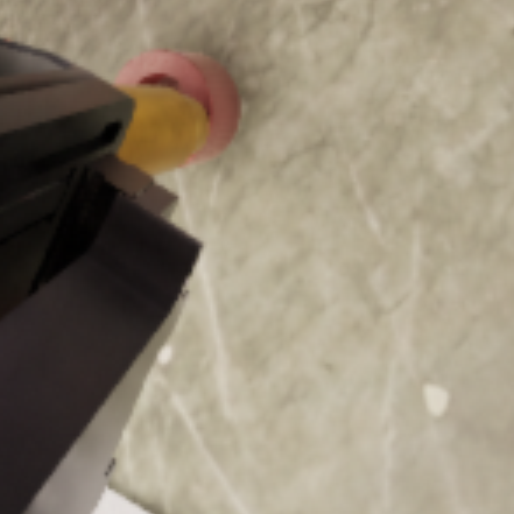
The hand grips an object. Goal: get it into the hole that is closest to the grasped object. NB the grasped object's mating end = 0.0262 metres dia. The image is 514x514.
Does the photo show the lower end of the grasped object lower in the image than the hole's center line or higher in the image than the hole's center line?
Lower

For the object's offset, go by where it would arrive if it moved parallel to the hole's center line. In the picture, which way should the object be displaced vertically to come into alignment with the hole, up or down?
Up

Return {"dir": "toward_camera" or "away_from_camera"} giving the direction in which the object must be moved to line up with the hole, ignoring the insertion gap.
{"dir": "away_from_camera"}

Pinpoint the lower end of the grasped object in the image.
(183, 125)

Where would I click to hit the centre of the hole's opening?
(158, 108)

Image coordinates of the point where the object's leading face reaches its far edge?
(157, 127)

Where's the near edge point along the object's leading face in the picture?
(209, 122)

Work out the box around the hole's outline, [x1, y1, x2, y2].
[128, 73, 189, 145]

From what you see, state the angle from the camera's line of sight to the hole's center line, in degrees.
26

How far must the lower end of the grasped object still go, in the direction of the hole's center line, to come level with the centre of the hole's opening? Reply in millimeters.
Can't tell exactly from this far: probably 0 to 17 mm. A closer look would help.

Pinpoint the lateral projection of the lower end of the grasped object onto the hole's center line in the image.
(157, 108)

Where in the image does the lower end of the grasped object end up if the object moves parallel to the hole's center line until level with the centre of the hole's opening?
(183, 125)
